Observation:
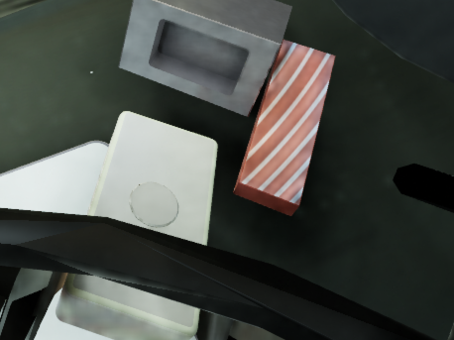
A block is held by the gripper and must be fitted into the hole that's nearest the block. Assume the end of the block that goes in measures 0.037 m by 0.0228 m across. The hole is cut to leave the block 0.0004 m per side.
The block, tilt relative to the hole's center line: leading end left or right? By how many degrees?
10.4° left
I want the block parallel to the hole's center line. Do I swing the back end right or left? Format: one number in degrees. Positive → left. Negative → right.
10.4
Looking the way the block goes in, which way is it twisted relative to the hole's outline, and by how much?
Clockwise, 5.2°
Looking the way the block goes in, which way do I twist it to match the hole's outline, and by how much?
Counterclockwise, 5.2°
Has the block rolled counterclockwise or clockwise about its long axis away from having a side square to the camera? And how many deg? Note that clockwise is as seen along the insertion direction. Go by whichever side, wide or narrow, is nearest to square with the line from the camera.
7.8° clockwise
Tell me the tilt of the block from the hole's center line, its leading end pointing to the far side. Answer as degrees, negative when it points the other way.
-6.3
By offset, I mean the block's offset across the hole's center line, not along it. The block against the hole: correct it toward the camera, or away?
toward the camera
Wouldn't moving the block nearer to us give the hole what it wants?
Yes
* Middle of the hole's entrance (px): (196, 58)
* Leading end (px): (162, 141)
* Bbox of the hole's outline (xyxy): [147, 17, 250, 96]
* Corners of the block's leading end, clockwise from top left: (124, 106), (218, 138), (197, 173), (111, 144)
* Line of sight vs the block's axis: 49.0°
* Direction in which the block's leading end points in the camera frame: [0.24, -0.69, 0.68]
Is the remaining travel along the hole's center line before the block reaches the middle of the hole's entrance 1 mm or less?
No
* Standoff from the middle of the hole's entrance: 37.4 mm
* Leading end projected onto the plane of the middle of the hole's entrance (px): (189, 90)
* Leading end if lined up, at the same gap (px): (169, 107)
